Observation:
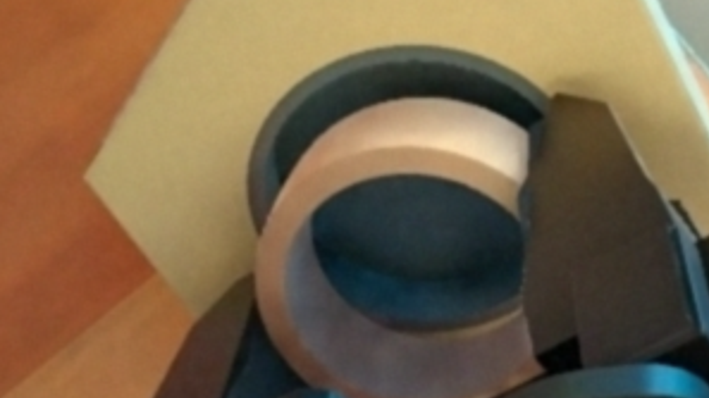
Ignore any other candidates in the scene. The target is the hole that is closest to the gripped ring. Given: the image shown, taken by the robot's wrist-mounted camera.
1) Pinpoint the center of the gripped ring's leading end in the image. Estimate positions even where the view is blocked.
(433, 235)
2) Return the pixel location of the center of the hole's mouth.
(421, 198)
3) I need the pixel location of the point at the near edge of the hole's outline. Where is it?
(434, 61)
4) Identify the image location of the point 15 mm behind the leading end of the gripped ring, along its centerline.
(417, 294)
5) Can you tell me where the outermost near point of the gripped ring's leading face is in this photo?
(449, 97)
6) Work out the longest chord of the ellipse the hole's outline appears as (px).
312 px
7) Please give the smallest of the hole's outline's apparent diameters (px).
258 px
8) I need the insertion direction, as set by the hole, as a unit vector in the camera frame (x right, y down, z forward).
[-0.03, -0.51, 0.86]
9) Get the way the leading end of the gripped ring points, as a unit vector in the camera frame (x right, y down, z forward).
[0.04, -0.41, 0.91]
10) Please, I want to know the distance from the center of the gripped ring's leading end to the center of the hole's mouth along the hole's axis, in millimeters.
5.2 mm
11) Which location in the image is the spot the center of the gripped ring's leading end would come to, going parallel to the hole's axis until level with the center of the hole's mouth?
(435, 213)
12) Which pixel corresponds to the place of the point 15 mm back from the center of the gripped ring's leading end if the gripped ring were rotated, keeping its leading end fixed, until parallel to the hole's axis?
(426, 306)
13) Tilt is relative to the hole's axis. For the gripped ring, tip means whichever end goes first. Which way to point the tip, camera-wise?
Toward the camera.
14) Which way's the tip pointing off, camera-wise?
Away from the camera.
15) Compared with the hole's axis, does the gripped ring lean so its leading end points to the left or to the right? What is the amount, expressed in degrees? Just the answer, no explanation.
Right, 5°
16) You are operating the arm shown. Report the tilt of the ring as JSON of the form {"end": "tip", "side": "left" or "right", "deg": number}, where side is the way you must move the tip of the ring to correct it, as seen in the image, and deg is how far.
{"end": "tip", "side": "left", "deg": 5}
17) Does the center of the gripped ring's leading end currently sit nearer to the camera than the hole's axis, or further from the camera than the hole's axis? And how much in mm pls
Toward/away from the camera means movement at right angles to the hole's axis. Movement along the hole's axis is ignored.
Further, 2.3 mm
